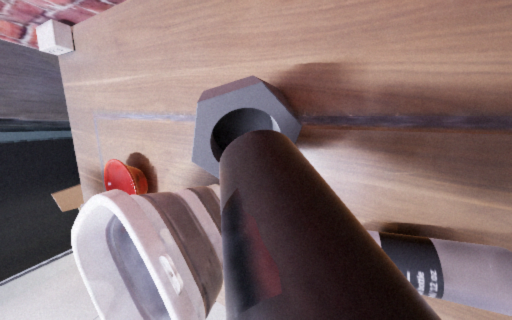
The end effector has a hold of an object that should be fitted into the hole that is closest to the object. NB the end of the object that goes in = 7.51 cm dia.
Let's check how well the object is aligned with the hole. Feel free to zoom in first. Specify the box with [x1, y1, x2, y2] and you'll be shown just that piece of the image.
[110, 30, 400, 320]
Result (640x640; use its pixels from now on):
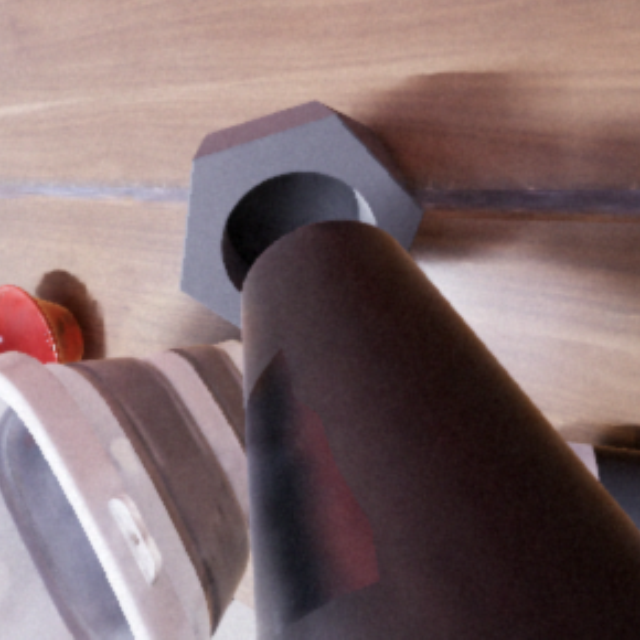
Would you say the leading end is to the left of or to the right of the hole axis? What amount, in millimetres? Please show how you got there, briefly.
Leading end at (326, 291), hole at (302, 250)
Gap along the axis ≈ 34.3 mm
Pushed straight in, it lands at (314, 255)
Its miss has a component of 10.7 px right
Scale that way ≈ 2.05 px/mm
Offset = 10.7 / 2.05 = 5.2 mm
So: right, 5.2 mm
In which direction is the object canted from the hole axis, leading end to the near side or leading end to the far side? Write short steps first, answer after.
Leading end at (326, 291)
50 mm back along its center line: (365, 390)
If it were straight, that would be at (353, 374)
The difference has a component of 20.5 px to the far side
At about 2.26 px/mm, that's 20.5 / 2.26 = 9.1 mm
Its back end leans asin(9.1 / 50) = 10° that way, so its leading end points to the near side
So: near side
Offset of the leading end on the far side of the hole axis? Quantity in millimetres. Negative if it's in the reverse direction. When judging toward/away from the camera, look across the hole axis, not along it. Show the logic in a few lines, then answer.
Leading end at (326, 291), hole at (302, 250)
Gap along the axis ≈ 34.3 mm
Pushed straight in, it lands at (314, 255)
Its miss has a component of 8.4 px to the far side
Scale that way ≈ 1.84 px/mm
Offset = 8.4 / 1.84 = 4.6 mm
So: 4.6
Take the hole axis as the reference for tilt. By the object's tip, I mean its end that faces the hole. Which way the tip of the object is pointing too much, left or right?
It points too much to the left.
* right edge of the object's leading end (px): (405, 265)
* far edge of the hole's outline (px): (321, 312)
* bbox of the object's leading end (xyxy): [241, 217, 405, 348]
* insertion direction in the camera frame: [-0.16, -0.50, 0.85]
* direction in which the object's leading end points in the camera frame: [-0.24, -0.63, 0.74]
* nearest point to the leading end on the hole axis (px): (311, 286)
